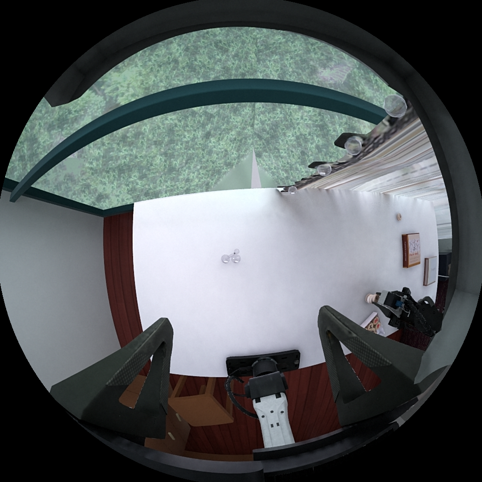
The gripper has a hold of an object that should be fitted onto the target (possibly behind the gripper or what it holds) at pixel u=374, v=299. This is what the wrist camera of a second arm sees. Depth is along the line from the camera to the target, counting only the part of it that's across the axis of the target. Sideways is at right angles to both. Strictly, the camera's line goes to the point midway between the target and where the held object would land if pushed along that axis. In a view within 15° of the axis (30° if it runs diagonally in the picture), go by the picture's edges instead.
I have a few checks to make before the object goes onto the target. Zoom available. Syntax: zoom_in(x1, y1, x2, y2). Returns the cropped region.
zoom_in(330, 240, 430, 340)
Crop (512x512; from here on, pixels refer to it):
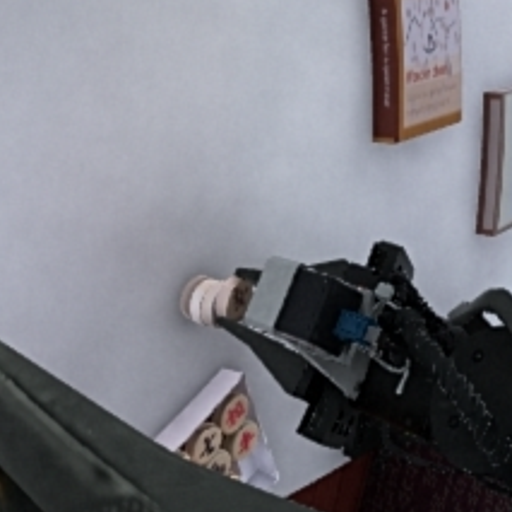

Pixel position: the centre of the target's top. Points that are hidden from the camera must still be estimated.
[225, 306]

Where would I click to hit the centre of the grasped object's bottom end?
[228, 297]

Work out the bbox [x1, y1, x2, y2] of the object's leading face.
[214, 275, 243, 319]

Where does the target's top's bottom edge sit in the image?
[217, 328]

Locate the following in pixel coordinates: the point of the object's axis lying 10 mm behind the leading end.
[240, 301]

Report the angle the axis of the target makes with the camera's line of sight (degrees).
49

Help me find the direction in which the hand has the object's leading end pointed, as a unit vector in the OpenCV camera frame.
[-0.04, 0.03, 1.00]

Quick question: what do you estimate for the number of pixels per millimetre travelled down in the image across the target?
1.8

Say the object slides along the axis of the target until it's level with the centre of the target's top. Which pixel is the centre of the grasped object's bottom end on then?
[226, 297]

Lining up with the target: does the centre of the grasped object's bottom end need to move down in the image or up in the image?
down

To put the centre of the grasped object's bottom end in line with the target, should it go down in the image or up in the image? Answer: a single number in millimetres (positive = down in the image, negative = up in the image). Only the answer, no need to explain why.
5

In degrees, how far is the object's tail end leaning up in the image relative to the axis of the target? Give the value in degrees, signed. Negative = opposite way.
-1

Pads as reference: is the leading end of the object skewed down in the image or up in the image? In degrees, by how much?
Can't tell exactly from this view: somewhere between 6° up and 26° down. I'd look again from closer, or from another side.

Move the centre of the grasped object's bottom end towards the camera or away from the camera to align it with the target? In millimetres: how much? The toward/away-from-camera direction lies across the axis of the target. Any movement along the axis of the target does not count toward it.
Hard to tell from this view: probably between 3 mm towards and 7 mm away. A closer look or another angle would help.
